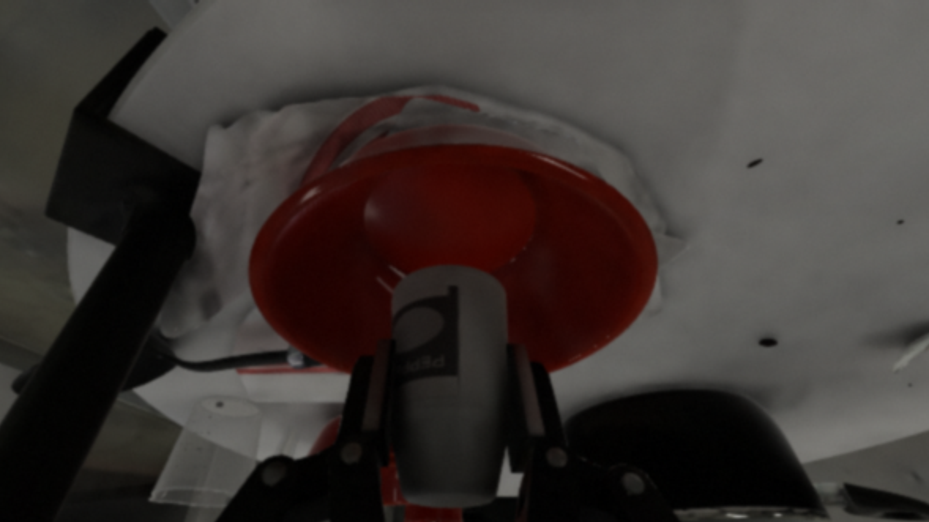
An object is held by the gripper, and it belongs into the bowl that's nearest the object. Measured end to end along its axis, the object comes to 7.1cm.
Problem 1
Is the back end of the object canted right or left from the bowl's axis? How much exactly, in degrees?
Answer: left, 1 degree
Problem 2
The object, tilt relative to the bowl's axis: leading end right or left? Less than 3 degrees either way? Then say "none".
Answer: none
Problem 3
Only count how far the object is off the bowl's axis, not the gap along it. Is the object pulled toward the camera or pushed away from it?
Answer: pulled
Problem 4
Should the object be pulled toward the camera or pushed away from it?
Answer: pushed
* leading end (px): [449, 300]
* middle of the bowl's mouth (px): [452, 313]
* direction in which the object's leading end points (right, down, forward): [0.01, -0.80, 0.60]
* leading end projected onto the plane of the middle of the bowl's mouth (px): [449, 292]
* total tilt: 1 degree
